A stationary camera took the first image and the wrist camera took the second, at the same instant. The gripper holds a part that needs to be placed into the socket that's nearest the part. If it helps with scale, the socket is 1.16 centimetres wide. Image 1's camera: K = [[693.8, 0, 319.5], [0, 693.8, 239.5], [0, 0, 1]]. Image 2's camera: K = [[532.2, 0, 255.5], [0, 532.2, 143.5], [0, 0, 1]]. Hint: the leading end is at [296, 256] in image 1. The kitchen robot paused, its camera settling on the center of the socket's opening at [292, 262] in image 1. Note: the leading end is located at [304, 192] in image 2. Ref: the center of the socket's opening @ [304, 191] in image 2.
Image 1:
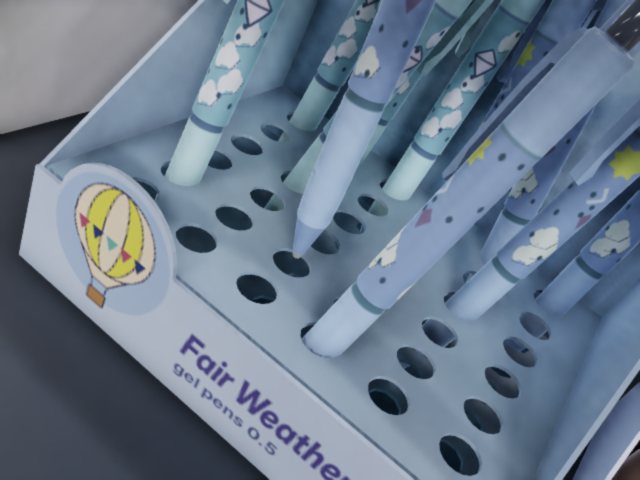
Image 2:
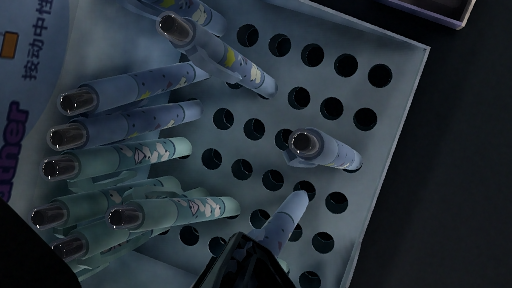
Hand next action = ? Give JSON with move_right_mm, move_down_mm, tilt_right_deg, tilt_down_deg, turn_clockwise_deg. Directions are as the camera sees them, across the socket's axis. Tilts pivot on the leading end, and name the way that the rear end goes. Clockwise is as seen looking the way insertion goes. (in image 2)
{"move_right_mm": -0.3, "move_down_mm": 0.2, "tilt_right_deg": 3, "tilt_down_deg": -2, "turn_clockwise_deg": 0}
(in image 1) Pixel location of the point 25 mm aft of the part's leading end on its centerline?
[328, 184]
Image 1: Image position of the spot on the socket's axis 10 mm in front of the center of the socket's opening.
[304, 237]
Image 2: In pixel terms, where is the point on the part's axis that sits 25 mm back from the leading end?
[294, 206]
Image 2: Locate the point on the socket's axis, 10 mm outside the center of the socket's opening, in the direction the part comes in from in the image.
[301, 196]
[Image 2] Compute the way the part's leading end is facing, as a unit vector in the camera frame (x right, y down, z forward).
[0.27, -0.17, 0.95]
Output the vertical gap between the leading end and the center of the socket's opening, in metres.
0.003
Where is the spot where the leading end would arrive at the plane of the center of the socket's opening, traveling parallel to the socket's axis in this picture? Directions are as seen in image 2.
[305, 191]
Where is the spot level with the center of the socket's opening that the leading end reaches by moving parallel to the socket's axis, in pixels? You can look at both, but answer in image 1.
[292, 263]
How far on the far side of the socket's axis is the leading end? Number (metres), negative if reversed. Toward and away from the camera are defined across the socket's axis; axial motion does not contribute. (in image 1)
0.000
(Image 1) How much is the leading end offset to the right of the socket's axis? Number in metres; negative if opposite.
0.000
